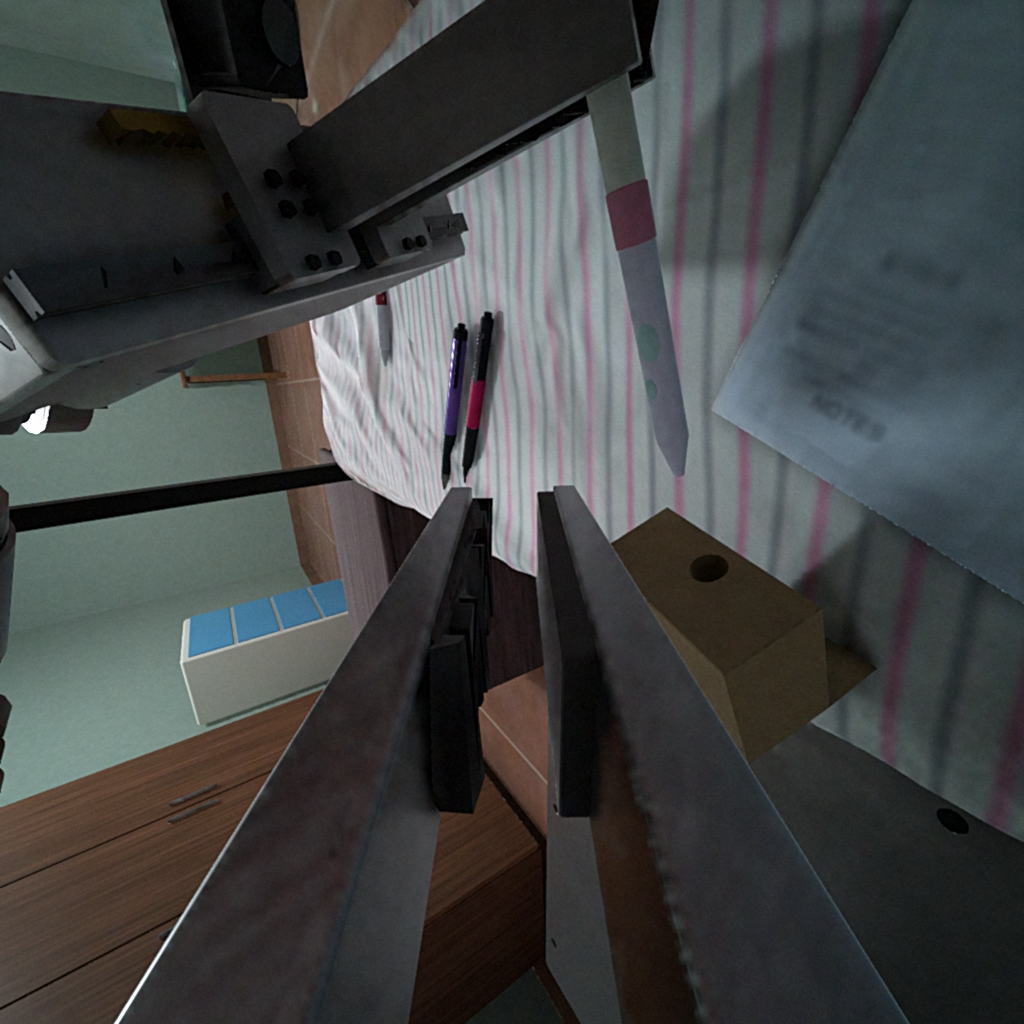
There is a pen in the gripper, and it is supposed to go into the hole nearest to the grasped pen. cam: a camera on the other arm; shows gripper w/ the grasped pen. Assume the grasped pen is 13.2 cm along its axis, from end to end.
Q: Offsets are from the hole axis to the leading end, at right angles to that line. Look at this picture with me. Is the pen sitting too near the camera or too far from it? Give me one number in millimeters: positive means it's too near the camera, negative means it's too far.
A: -13 mm

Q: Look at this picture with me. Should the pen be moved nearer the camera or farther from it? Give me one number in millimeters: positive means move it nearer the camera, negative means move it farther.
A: +13 mm

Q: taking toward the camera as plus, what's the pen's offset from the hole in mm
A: -13 mm

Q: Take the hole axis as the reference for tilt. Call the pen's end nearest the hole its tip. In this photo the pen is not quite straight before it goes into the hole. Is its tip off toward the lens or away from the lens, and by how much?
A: Toward the lens, 9°

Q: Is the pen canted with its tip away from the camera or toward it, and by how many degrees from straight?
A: Tip toward the camera, 9°

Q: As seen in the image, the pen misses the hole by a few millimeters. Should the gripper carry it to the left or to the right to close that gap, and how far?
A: To the right, 1 mm

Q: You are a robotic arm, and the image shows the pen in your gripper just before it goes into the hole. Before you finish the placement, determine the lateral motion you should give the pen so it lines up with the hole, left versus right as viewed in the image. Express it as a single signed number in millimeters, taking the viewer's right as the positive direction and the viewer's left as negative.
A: +1 mm

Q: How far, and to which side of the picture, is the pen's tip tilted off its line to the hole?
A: 4° to the left

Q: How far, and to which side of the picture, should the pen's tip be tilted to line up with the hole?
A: 4° to the right
